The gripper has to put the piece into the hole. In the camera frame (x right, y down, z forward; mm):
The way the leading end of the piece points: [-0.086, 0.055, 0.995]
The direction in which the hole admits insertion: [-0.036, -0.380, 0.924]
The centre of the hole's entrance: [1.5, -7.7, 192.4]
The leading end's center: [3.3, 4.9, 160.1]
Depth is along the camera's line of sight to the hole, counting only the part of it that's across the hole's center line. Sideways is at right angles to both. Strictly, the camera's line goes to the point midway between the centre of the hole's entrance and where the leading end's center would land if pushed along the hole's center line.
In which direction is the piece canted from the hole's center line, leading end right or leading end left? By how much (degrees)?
left, 6.1°

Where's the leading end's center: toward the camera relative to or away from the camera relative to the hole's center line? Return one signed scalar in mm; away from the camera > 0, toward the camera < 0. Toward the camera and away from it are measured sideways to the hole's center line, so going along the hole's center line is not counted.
-1

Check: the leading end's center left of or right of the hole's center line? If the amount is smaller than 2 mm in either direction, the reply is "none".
none

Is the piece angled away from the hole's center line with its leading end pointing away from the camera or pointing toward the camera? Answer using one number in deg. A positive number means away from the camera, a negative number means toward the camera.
24.9
